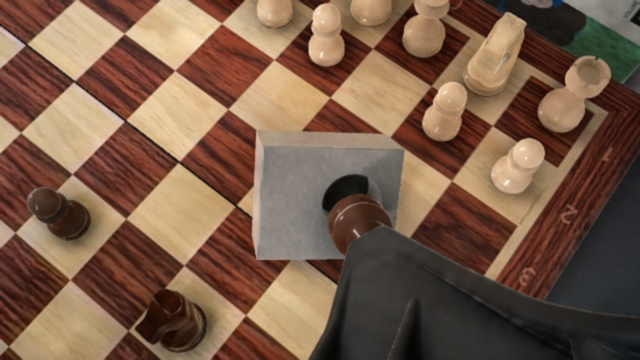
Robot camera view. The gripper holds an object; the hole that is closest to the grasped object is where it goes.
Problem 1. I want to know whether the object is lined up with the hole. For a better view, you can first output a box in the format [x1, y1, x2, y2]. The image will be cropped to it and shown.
[300, 160, 420, 280]
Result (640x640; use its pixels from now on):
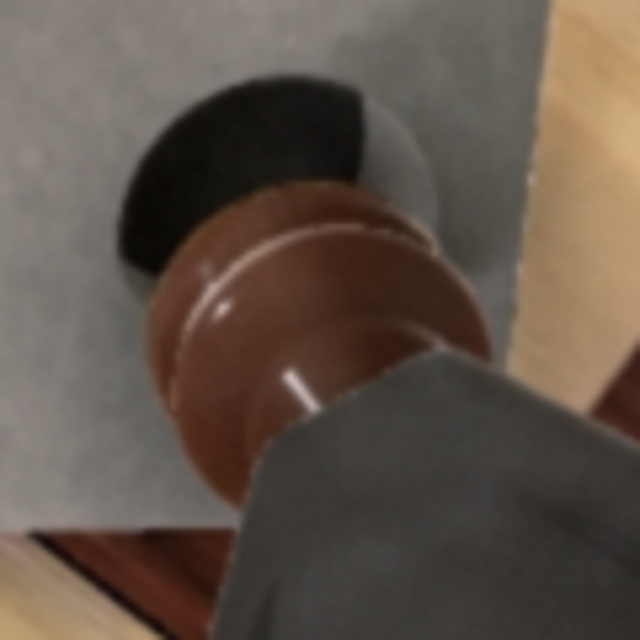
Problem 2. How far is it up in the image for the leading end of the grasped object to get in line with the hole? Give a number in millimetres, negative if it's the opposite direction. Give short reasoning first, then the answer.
Leading end at [298, 324], hole at [278, 232]
Gap along the axis ≈ 10.5 mm
Pushed straight in, it lands at [254, 257]
Its miss has a component of 23.7 px down in the image
Scale that way ≈ 16.31 px/mm
Offset = 23.7 / 16.31 = 1.5 mm
=> +1.5
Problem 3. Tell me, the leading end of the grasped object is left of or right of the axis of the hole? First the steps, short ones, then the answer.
Leading end at [298, 324], hole at [278, 232]
Gap along the axis ≈ 10.5 mm
Pushed straight in, it lands at [254, 257]
Its miss has a component of 24.3 px left
Scale that way ≈ 16.98 px/mm
Offset = 24.3 / 16.98 = 1.4 mm
=> left
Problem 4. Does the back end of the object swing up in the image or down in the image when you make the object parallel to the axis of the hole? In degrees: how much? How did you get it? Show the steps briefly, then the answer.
Leading end at [298, 324]
10 mm back along its center line: [353, 412]
If it were straight, that would be at [344, 396]
The difference has a component of 17.5 px down in the image
At about 17.9 px/mm, that's 17.5 / 17.9 = 1.0 mm
Its back end leans asin(1.0 / 10) = 6° that way, so its leading end points up in the image
=> up, 6 degrees
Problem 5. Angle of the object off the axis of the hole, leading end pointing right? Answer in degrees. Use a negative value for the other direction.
-3
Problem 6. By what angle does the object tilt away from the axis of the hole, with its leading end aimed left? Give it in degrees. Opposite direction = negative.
+3
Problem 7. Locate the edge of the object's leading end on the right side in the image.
[448, 310]
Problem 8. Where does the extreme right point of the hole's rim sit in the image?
[436, 221]
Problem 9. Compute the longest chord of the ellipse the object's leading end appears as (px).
317 px
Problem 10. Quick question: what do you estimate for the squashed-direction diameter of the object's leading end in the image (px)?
268 px
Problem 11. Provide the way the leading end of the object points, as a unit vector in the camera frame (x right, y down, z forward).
[-0.23, -0.39, 0.89]
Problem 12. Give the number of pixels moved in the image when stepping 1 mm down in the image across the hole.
16.3
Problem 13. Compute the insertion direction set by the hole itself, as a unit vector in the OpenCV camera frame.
[-0.18, -0.30, 0.93]
